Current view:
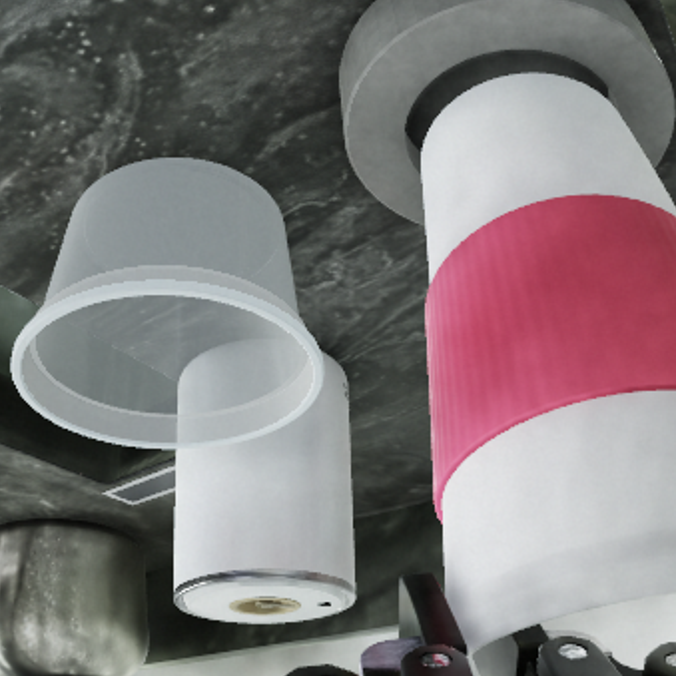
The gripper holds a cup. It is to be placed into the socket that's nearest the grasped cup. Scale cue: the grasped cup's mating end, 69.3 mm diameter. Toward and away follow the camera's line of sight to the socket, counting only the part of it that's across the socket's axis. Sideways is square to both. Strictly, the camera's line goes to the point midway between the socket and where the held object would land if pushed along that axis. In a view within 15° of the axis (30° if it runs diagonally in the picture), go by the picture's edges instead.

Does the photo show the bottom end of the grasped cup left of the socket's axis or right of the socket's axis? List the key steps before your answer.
Leading end at (526, 157), socket at (513, 133)
Gap along the axis ≈ 12.9 mm
Pushed straight in, it lands at (518, 132)
Its miss has a component of 5.4 px right
Scale that way ≈ 3.01 px/mm
Offset = 5.4 / 3.01 = 1.8 mm
Answer: right
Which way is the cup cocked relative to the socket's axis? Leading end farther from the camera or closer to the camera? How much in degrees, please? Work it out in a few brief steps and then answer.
Leading end at (526, 157)
50 mm back along its center line: (561, 267)
If it were straight, that would be at (557, 278)
The difference has a component of 9.2 px closer to the camera
At about 2.11 px/mm, that's 9.2 / 2.11 = 4.4 mm
Its tail end leans asin(4.4 / 50) = 5° that way, so its leading end points farther from the camera
Answer: farther, 5°
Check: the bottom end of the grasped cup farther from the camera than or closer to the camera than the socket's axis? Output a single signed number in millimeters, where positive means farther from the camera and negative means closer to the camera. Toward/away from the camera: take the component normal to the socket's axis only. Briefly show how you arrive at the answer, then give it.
Leading end at (526, 157), socket at (513, 133)
Gap along the axis ≈ 12.9 mm
Pushed straight in, it lands at (518, 132)
Its miss has a component of 0.8 px closer to the camera
Scale that way ≈ 2.17 px/mm
Offset = 0.8 / 2.17 = 0.4 mm
Answer: -0.4
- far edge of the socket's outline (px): (532, 202)
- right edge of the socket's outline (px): (619, 114)
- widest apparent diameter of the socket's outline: 216 px
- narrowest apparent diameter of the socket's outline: 154 px
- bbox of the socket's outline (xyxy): [404, 49, 619, 205]
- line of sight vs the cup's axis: 40°
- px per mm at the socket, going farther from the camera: 2.2
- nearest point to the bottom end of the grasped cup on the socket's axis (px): (521, 159)
